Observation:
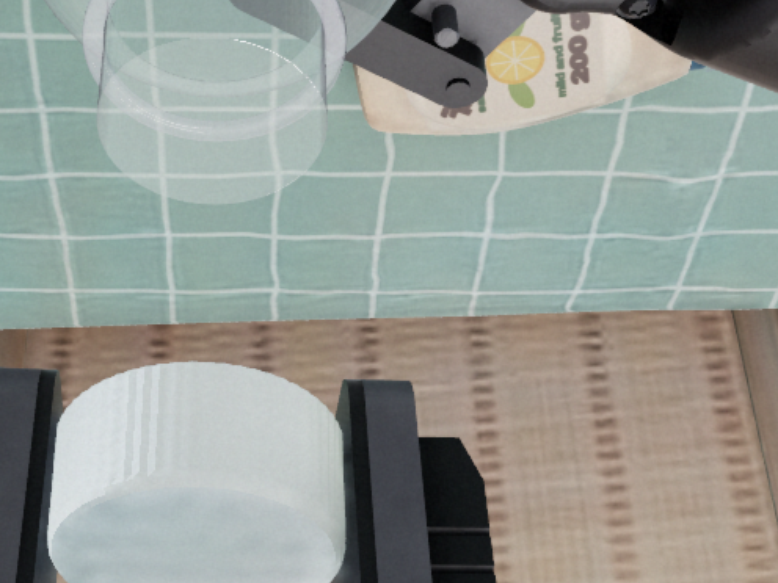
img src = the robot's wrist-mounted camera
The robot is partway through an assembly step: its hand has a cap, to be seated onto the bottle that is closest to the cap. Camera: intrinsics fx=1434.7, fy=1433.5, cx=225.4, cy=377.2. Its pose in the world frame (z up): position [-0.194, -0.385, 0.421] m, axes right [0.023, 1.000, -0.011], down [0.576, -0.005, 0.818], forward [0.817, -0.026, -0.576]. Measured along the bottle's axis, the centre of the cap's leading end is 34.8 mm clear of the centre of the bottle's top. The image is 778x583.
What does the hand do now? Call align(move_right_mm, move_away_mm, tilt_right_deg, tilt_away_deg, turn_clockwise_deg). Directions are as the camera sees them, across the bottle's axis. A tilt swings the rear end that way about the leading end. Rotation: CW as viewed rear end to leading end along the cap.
align(0.5, -12.1, 0, 1, 0)
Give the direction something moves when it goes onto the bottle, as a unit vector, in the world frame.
[0.00, 0.00, -1.00]
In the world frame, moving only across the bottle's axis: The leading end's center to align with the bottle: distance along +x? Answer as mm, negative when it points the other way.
-12.1
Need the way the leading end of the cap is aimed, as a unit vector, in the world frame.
[0.02, 0.00, -1.00]
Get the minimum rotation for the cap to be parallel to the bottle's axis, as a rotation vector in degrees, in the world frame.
[0, 1, 0]
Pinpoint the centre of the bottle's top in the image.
x=211, y=127
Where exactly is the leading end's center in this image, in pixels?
x=199, y=446
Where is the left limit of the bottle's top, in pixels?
x=94, y=124
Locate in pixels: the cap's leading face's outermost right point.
x=343, y=450
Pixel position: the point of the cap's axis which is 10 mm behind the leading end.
x=196, y=528
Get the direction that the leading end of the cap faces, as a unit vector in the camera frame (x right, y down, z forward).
[0.02, -0.80, 0.59]
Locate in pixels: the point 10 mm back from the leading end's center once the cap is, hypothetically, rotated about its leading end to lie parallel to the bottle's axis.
x=197, y=529
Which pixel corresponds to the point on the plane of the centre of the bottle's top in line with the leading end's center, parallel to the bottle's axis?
x=205, y=200
